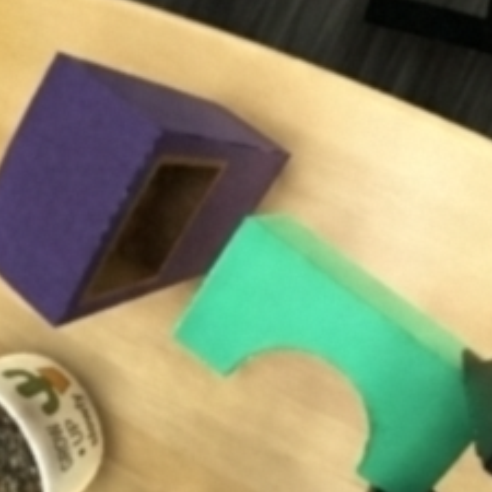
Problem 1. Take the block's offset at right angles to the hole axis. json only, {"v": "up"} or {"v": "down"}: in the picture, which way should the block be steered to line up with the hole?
{"v": "down"}
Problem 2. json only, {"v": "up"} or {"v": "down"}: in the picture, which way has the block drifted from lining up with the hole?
{"v": "up"}
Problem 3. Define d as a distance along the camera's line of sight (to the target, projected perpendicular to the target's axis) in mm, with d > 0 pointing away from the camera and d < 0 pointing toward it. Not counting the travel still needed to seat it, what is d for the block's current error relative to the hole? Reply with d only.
-3.4
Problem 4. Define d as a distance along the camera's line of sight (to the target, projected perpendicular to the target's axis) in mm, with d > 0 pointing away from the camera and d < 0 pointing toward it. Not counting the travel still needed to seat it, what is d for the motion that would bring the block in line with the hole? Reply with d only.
3.4
